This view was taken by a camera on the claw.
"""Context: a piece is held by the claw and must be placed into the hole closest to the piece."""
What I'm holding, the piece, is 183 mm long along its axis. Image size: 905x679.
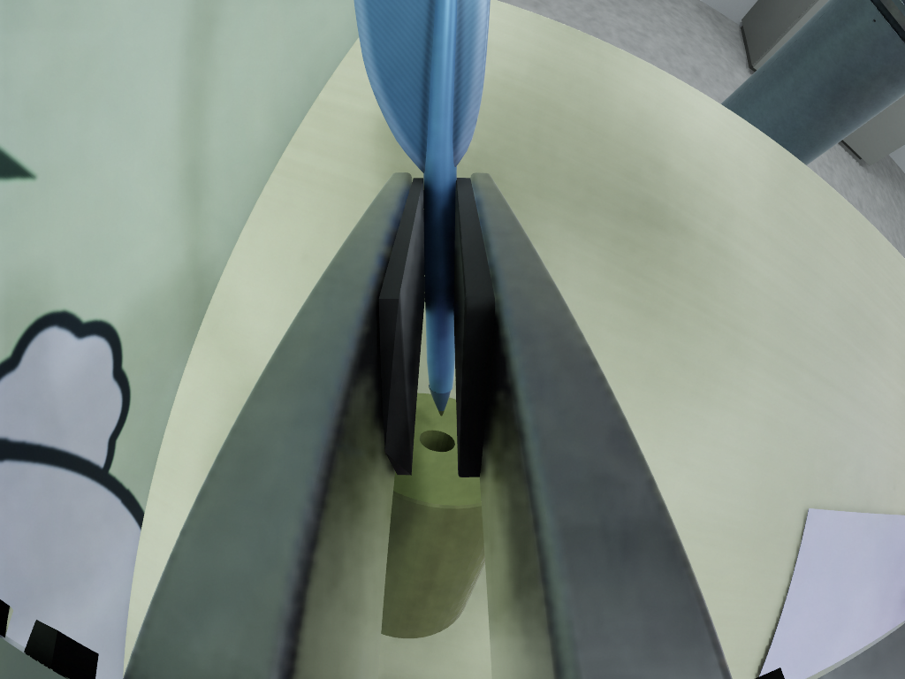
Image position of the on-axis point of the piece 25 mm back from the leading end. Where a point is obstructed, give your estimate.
[439, 328]

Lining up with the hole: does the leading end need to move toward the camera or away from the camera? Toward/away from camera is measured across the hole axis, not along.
toward

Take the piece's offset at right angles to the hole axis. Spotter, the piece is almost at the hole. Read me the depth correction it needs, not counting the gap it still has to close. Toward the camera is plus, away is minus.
+4.9 mm

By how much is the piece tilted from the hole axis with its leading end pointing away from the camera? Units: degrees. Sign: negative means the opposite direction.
+6

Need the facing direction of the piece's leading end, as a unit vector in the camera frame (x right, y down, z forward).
[0.01, 0.88, 0.47]

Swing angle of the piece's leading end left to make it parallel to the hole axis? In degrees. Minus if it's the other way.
+12

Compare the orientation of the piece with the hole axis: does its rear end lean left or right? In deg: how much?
left, 12 deg

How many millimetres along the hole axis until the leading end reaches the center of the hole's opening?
4.6 mm

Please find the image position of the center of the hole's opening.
[437, 440]
